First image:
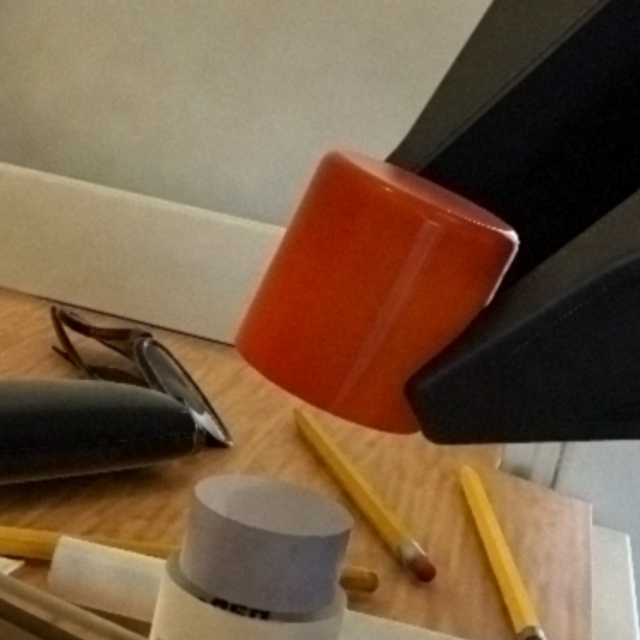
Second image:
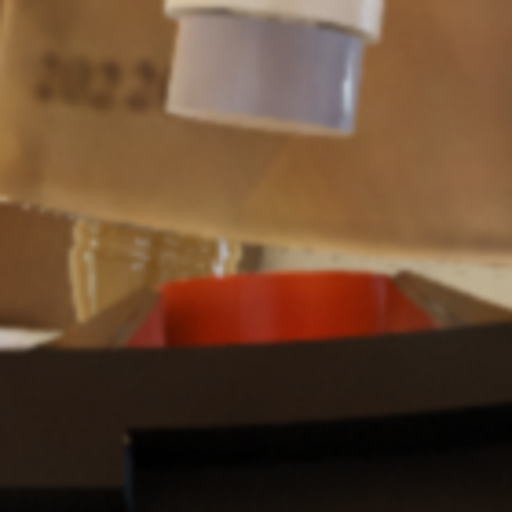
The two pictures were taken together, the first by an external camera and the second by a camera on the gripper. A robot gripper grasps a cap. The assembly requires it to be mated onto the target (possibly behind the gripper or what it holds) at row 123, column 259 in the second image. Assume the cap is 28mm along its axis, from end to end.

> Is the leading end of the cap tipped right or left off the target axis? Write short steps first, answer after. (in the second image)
Leading end at (274, 284)
10 mm back along its center line: (277, 368)
If it were straight, that would be at (261, 367)
The difference has a component of 15.3 px right
At about 8.9 px/mm, that's 15.3 / 8.9 = 1.7 mm
Its back end leans asin(1.7 / 10) = 10° that way, so its leading end points left
Answer: left

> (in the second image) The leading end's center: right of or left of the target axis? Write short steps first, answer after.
Leading end at (274, 284), target at (259, 123)
Gap along the axis ≈ 18.7 mm
Pushed straight on, it lands at (296, 127)
Its miss has a component of 38.0 px right
Scale that way ≈ 8.63 px/mm
Offset = 38.0 / 8.63 = 4.4 mm
Answer: right

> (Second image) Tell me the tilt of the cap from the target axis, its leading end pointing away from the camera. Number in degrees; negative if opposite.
8

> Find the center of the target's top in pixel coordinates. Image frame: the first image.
(273, 503)

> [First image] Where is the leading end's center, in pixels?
(327, 382)

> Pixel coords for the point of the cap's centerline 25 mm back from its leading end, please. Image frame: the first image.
(414, 207)

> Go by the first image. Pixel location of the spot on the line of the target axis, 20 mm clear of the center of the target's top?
(304, 362)

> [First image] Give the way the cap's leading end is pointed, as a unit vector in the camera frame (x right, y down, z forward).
[-0.39, 0.86, 0.31]

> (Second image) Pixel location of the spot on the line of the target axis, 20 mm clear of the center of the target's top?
(234, 289)

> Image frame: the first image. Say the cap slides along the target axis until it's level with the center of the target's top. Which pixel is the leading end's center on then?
(297, 516)

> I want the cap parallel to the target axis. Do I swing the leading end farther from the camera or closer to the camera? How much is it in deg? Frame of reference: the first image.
closer, 1 deg
